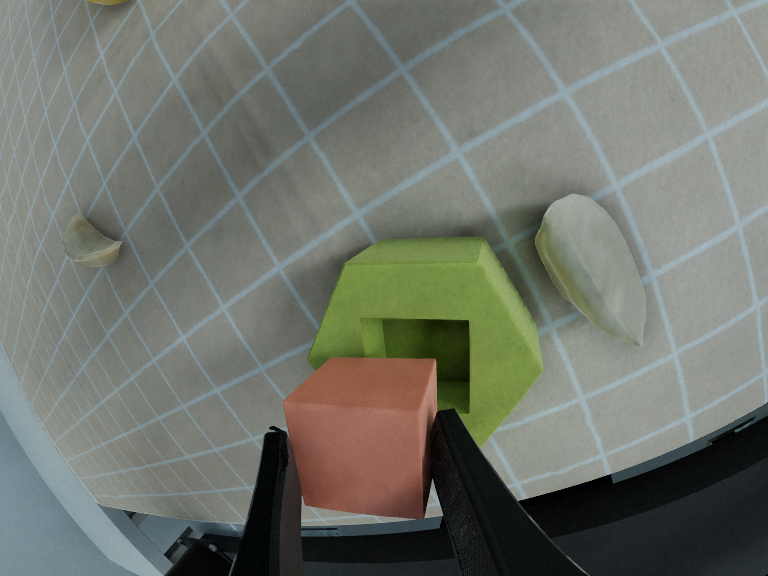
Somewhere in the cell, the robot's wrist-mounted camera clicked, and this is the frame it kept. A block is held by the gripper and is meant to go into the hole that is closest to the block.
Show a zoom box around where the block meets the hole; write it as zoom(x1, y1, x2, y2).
zoom(240, 220, 550, 530)
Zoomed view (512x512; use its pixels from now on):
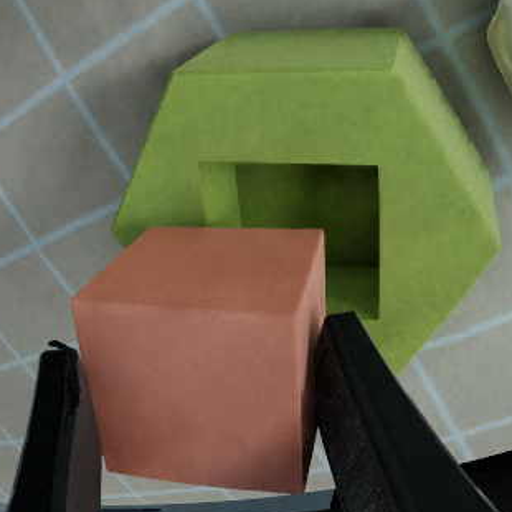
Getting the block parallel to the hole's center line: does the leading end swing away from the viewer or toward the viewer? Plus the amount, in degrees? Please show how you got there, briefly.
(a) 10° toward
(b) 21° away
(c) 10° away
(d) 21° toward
Leading end at x=240, y=307
30 mm back along its center line: x=197, y=390
If it were straight, that would be at x=186, y=409
The difference has a component of 19.7 px toward the viewer
At about 3.87 px/mm, that's 19.7 / 3.87 = 5.1 mm
Its tail end leans asin(5.1 / 30) = 10° that way, so its leading end points away from the viewer
Answer: a
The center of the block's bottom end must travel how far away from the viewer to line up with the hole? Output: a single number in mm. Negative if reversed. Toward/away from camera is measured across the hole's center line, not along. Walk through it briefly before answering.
Leading end at x=240, y=307, hole at x=291, y=244
Gap along the axis ≈ 8.9 mm
Pushed straight in, it lands at x=252, y=283
Its miss has a component of 51.9 px away from the viewer
Scale that way ≈ 3.92 px/mm
Offset = 51.9 / 3.92 = 13.2 mm
Answer: -13.2
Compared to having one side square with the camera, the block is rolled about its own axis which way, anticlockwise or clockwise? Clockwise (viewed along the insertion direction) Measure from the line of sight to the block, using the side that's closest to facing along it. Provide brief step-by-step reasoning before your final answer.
Across its leading end, its midline runs from x=159, y=302 to x=326, y=309
Square to the camera, that would run from x=164, y=268 to x=317, y=344
So it's rolled about 28° anticlockwise
Answer: Anticlockwise
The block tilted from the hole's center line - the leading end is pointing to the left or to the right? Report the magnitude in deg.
0°
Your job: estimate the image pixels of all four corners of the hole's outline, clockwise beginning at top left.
x=197, y=160, x=378, y=164, x=379, y=321, x=218, y=308
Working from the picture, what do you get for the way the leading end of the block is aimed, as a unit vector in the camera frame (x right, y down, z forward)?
[0.23, -0.16, 0.96]
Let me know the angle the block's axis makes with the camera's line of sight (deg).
30°
